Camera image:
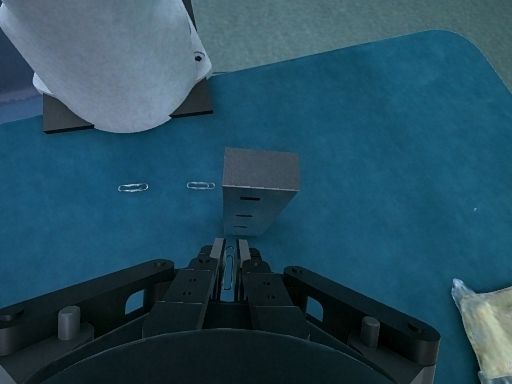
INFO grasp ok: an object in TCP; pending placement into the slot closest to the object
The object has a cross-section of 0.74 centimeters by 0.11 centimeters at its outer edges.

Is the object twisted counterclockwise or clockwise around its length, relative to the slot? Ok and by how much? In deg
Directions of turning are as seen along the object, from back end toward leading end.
Hard to tell from this view: probably between 17 deg clockwise and 25 deg counterclockwise. A closer look or another angle would help.

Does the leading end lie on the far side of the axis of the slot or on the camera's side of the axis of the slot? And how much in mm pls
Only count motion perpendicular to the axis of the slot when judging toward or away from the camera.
Hard to tell from this view: probably between 9.0 mm to the camera's side and 5.0 mm to the far side. A closer look or another angle would help.

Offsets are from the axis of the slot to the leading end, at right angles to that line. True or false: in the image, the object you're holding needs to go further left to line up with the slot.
False

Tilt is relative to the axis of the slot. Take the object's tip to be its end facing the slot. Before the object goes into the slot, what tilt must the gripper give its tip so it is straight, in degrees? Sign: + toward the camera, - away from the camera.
+15°

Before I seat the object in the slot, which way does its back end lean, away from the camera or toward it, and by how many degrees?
Toward the camera, by 15 degrees.

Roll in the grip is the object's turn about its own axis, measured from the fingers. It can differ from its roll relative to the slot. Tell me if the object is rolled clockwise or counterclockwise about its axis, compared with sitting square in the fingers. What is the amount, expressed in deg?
Hard to tell from this view: probably between 40 deg clockwise and 1 deg counterclockwise. I'd look again from closer, or from another side.
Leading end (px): [230, 246]
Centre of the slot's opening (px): [244, 215]
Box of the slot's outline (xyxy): [235, 214, 253, 217]
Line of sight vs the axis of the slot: 77 deg
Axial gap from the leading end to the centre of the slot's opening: 20.7 mm
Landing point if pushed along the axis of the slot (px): [232, 215]
